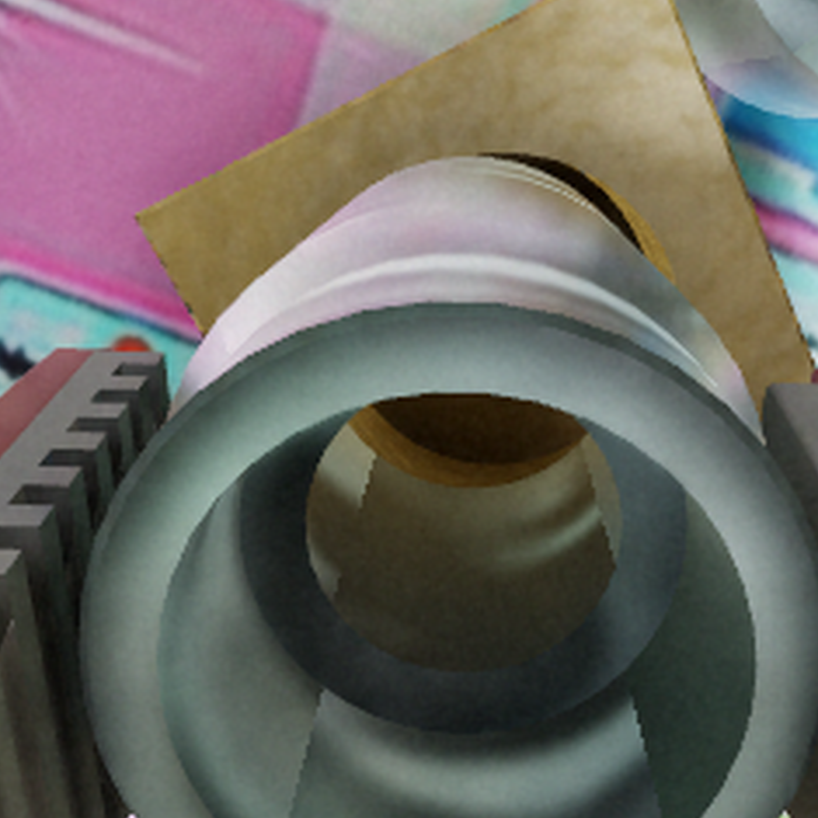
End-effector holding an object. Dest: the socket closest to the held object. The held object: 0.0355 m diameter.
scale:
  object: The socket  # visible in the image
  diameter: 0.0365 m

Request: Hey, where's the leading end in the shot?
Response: (471, 345)
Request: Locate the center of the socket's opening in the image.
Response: (504, 343)
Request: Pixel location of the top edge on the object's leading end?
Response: (469, 156)
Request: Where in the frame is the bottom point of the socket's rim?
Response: (503, 515)
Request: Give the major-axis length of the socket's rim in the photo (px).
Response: 363
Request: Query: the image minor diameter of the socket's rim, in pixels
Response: 358
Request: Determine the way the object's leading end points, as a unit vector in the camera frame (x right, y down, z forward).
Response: [-0.01, -0.36, 0.93]
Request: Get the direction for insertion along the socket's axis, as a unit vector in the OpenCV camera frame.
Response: [-0.05, -0.35, 0.94]
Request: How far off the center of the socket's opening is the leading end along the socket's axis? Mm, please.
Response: Unclear when looking along the axis: roughly 0 to 8 mm. A look from the side would settle it.
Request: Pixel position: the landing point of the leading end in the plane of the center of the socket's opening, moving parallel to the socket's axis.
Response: (470, 341)
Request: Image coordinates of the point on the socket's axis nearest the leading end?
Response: (505, 348)
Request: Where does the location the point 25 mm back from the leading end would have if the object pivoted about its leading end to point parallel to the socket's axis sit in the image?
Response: (479, 403)
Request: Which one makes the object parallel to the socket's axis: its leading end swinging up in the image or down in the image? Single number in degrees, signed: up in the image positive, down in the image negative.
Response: -1
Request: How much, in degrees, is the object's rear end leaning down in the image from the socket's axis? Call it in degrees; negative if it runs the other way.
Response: +1
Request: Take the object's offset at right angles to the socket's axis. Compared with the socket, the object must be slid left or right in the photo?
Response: Right
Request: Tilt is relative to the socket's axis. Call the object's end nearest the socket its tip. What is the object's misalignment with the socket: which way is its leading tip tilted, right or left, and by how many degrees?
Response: Right, 2 degrees
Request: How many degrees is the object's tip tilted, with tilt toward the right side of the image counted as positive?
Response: 2°
